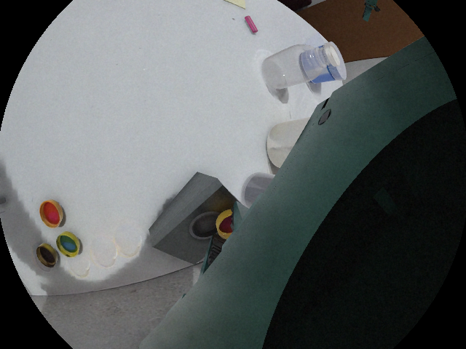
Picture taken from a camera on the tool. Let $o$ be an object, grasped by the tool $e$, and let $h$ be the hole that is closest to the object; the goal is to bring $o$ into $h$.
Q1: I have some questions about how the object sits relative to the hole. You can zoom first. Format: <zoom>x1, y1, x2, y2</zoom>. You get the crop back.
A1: <zoom>140, 160, 270, 290</zoom>
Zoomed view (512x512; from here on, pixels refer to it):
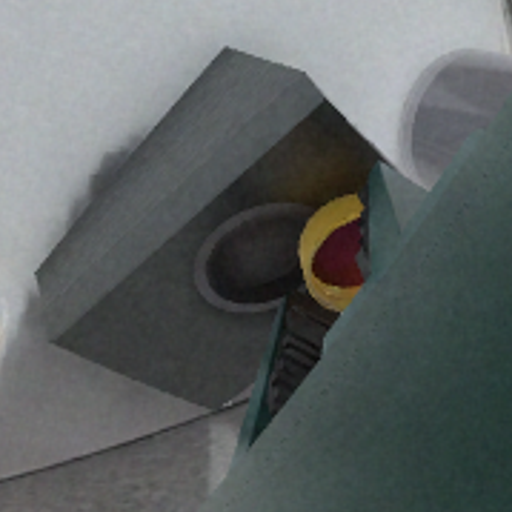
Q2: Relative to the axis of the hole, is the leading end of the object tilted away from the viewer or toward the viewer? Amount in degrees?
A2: 11° away
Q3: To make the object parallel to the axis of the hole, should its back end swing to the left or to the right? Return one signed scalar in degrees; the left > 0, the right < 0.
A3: -2
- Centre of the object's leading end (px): (351, 239)
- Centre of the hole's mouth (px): (266, 261)
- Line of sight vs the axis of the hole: 47°
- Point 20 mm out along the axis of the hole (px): (298, 325)
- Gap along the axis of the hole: 0.0037 m
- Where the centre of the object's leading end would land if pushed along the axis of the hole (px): (344, 229)
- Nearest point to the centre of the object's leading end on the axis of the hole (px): (271, 272)
